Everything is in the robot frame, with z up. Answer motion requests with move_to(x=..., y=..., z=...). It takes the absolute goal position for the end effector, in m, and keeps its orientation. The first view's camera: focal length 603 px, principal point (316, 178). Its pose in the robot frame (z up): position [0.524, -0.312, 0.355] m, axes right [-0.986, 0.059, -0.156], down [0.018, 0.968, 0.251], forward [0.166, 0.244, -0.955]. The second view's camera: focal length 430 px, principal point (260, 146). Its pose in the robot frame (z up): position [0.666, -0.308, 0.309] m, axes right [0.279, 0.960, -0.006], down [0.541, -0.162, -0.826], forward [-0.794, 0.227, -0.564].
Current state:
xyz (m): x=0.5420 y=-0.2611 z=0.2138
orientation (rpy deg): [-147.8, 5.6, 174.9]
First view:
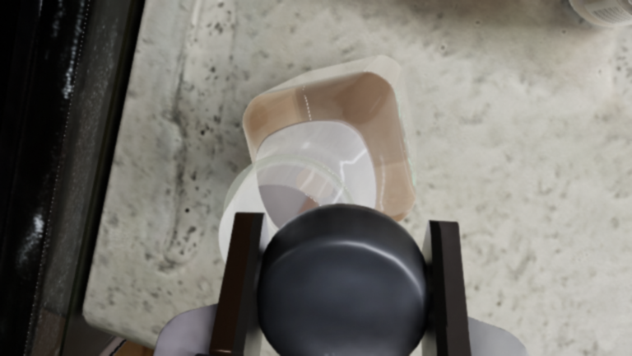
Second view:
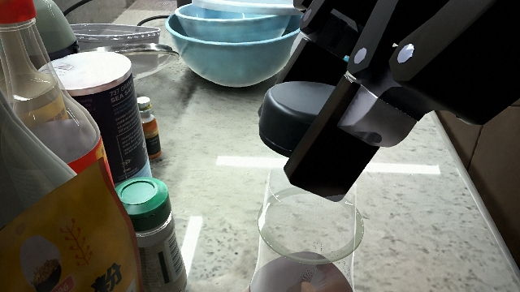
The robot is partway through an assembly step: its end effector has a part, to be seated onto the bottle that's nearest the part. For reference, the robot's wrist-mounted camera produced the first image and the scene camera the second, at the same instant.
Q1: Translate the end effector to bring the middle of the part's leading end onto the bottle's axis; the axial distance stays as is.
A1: move_to(x=0.5594, y=-0.2675, z=0.2138)
